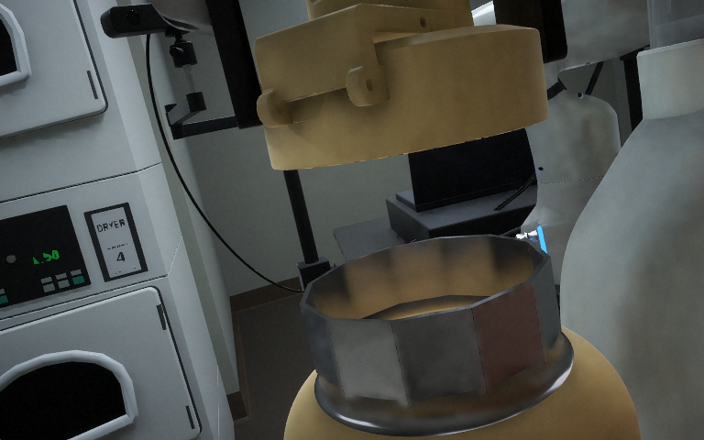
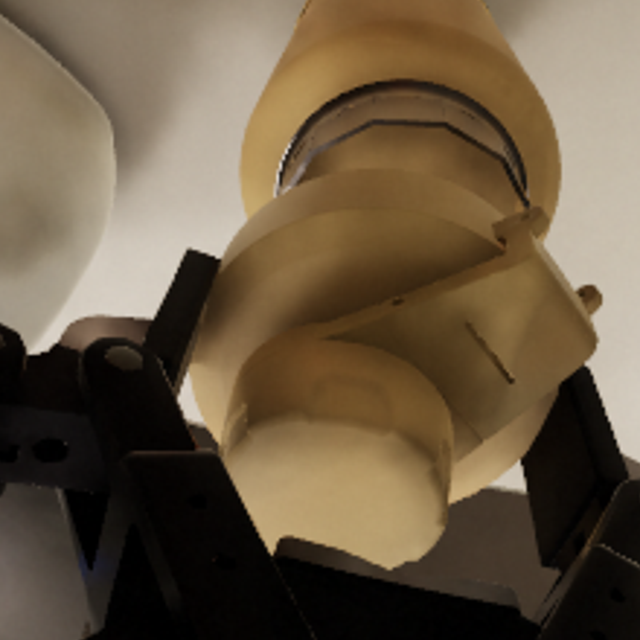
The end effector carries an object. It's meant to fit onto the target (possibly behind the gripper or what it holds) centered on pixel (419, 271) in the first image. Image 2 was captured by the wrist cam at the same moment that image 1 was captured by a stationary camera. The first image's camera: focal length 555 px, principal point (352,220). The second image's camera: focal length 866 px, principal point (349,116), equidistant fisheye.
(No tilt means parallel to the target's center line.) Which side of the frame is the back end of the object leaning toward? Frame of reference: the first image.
Right
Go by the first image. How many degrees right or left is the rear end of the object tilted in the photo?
2° right.
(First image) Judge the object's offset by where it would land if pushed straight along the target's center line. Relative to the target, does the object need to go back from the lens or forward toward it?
Forward toward the lens, 5.8 mm.
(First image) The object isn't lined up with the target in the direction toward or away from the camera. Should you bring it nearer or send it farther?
Nearer
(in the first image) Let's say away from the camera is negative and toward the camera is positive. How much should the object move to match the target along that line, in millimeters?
+5.8 mm
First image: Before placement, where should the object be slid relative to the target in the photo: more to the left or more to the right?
It should be slid more to the left.
